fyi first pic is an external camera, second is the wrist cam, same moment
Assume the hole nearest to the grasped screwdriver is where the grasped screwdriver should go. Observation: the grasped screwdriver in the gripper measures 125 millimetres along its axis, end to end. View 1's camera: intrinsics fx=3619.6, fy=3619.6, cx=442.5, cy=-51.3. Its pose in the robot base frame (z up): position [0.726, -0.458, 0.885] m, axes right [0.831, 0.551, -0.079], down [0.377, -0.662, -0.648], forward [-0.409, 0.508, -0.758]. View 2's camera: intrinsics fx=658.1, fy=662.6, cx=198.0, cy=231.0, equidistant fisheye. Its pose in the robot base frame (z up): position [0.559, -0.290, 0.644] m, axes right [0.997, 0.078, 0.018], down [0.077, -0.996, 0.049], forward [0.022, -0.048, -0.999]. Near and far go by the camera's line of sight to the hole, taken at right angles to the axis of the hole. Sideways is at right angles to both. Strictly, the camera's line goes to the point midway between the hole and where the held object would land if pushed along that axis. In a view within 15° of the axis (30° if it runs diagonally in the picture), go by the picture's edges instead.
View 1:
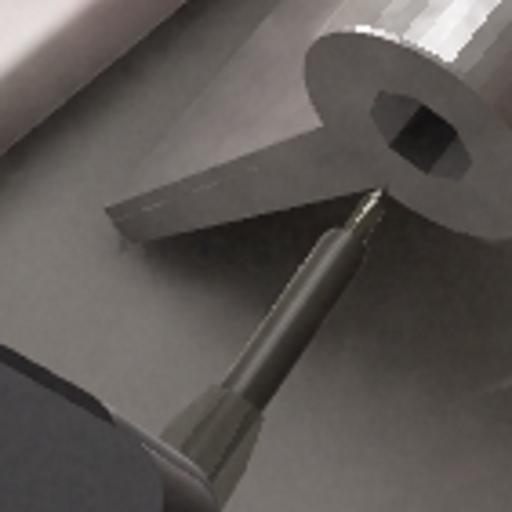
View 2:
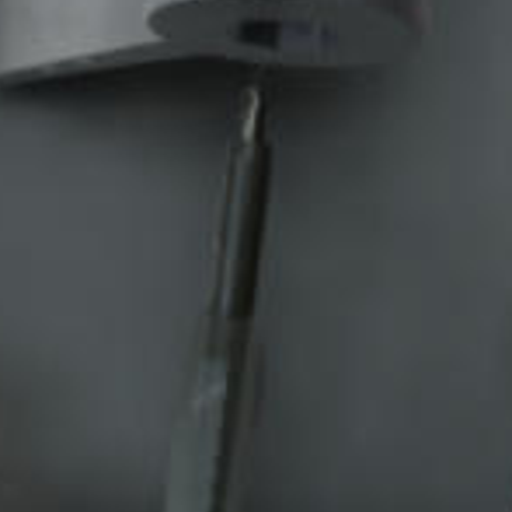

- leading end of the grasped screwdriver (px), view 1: (389, 182)
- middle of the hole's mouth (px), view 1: (420, 136)
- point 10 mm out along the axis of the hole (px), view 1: (369, 199)
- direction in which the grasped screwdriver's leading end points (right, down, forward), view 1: [0.54, -0.77, 0.35]
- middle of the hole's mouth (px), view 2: (285, 35)
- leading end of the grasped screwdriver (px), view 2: (258, 75)
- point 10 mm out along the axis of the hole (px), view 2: (279, 122)
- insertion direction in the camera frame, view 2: [0.08, -1.00, -0.05]
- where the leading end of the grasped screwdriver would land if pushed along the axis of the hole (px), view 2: (260, 45)
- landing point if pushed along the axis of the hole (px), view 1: (408, 159)

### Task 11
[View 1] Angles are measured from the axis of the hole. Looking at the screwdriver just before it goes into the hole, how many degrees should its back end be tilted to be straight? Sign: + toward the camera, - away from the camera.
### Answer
+10°

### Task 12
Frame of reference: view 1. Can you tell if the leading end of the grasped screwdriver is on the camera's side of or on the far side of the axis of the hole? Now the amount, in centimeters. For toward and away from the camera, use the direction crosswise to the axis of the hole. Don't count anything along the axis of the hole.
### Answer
far side, 0.61 cm

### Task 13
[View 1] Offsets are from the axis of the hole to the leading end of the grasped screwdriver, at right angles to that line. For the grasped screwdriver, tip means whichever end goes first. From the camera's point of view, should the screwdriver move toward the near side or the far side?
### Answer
Toward the near side.

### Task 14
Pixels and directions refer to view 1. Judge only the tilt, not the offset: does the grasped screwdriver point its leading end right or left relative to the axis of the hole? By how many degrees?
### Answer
left, 4°

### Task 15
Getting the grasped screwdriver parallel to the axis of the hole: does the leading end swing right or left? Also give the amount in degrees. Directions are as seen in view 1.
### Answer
right, 4°

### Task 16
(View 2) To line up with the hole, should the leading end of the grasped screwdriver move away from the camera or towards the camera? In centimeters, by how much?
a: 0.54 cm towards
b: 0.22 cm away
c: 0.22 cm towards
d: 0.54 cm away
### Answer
a

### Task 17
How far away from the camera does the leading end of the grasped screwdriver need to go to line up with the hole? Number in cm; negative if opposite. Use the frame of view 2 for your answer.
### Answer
-0.54
